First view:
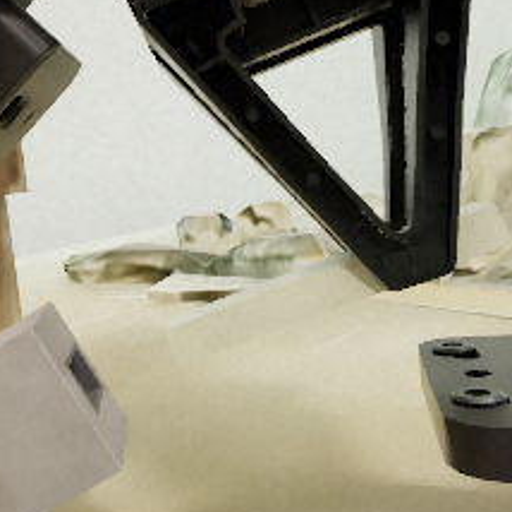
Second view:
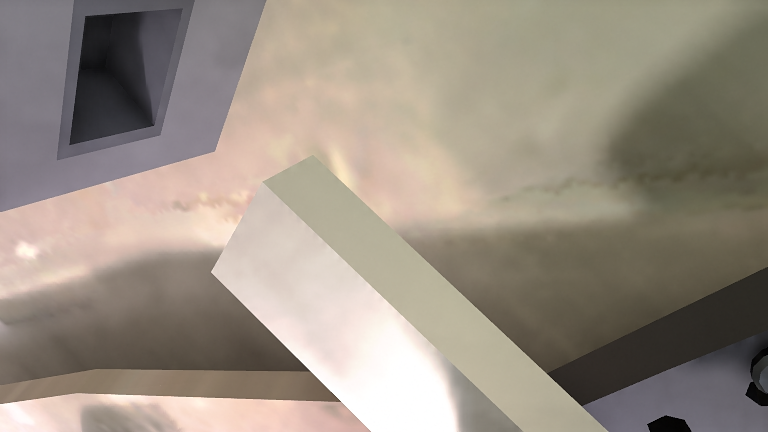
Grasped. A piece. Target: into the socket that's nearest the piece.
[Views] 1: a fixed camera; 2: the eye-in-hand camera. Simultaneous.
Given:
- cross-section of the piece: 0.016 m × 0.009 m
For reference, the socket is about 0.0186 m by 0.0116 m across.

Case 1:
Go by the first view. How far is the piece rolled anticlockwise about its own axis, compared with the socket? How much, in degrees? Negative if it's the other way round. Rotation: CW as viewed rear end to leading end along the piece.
-4

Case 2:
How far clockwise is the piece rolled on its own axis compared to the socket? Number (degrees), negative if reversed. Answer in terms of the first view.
4

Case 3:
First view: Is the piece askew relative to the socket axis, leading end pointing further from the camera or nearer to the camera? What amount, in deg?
Further, 1°

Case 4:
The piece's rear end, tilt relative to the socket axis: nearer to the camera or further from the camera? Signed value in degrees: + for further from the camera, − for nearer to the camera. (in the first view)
-1

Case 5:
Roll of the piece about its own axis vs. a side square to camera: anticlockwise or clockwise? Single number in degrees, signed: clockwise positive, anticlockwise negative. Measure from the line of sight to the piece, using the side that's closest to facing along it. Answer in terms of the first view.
-9

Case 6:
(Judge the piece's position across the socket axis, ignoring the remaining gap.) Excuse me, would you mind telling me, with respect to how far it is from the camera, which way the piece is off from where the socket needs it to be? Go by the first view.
Too near the camera

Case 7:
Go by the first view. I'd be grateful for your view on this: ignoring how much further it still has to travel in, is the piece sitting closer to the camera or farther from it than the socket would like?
closer

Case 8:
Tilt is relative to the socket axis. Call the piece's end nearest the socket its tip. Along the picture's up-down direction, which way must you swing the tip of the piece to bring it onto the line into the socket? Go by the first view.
Downward

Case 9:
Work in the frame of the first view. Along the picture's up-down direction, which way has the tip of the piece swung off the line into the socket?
Upward
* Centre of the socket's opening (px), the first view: [85, 376]
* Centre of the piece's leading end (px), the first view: [172, 342]
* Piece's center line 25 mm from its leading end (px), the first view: [272, 304]
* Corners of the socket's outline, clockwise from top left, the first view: [76, 347], [100, 385], [95, 407], [68, 366]
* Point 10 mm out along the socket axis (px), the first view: [119, 356]
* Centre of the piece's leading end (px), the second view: [261, 214]
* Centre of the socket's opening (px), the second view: [124, 78]
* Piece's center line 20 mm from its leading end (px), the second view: [387, 336]
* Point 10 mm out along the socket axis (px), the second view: [171, 134]
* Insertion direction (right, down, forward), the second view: [-0.65, -0.70, 0.27]
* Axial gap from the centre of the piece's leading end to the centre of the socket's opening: 23 mm
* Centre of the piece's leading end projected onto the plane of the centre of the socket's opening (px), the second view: [149, 83]
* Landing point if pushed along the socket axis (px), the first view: [92, 390]

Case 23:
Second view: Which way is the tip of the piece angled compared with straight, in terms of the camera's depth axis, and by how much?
Toward the camera, 9°

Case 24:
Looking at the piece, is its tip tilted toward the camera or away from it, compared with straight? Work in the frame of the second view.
toward

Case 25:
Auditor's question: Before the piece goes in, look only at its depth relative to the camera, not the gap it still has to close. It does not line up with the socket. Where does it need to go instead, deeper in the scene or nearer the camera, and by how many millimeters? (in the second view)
Nearer the camera, 3 mm
